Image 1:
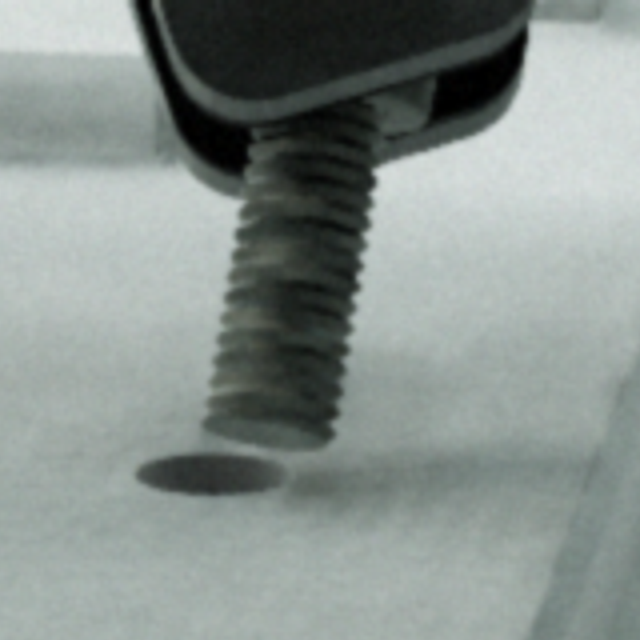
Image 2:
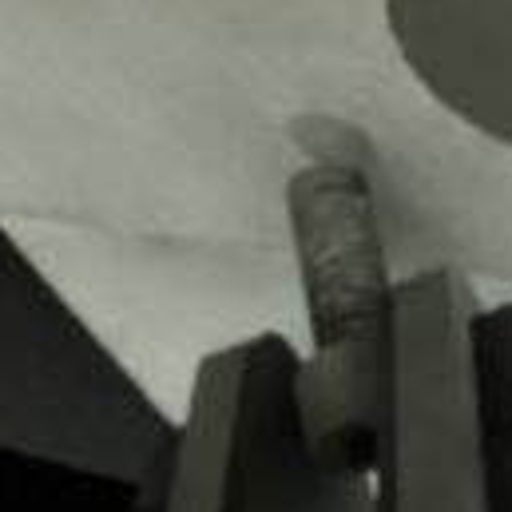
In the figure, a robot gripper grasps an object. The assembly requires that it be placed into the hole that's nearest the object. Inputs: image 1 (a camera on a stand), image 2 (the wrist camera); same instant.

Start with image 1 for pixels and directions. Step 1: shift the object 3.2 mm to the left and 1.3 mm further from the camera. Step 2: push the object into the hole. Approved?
Not yet. Swing the object's back end 10° to the left and 27° nearer to the camera, pivoting on its leading end. Then make that move, and guide it straight in.
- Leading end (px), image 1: [268, 435]
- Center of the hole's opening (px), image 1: [214, 472]
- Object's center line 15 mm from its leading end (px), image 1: [310, 187]
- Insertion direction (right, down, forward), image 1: [-0.01, 0.94, 0.34]
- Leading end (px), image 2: [326, 184]
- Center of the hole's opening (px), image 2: [331, 143]
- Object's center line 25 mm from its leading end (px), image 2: [372, 416]
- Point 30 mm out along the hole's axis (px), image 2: [221, 421]
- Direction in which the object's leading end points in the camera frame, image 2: [-0.17, -0.85, 0.50]
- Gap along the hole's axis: 2.6 mm
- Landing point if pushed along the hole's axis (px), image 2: [334, 163]
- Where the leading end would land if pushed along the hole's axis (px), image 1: [268, 478]
